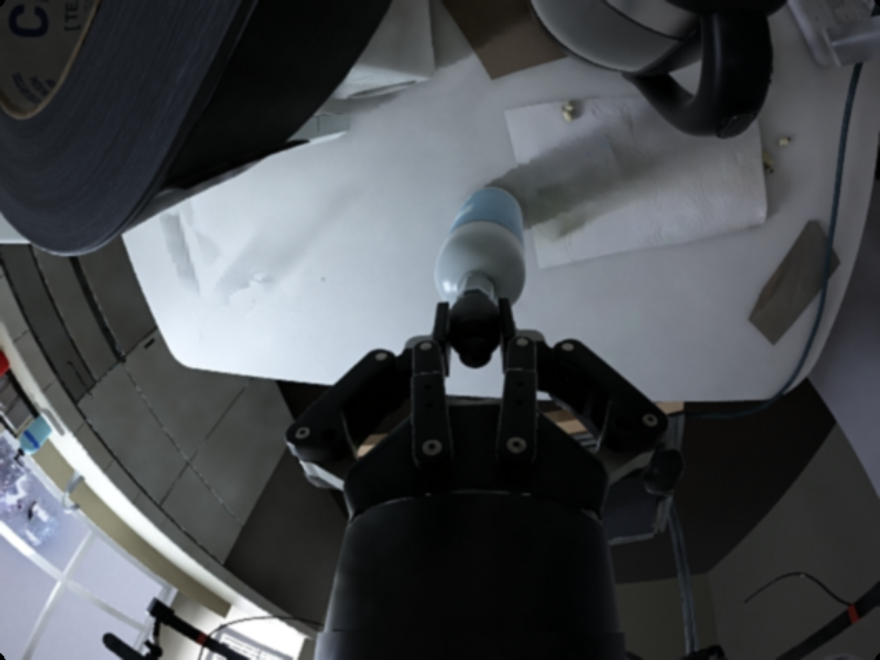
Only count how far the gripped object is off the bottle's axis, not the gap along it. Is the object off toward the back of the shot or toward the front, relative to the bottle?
Toward the front
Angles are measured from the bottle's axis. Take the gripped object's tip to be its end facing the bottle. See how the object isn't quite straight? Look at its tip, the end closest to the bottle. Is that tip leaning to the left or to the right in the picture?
Left
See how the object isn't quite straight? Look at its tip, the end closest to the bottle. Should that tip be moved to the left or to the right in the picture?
Right
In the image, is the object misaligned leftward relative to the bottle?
No
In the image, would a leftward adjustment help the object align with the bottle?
Yes
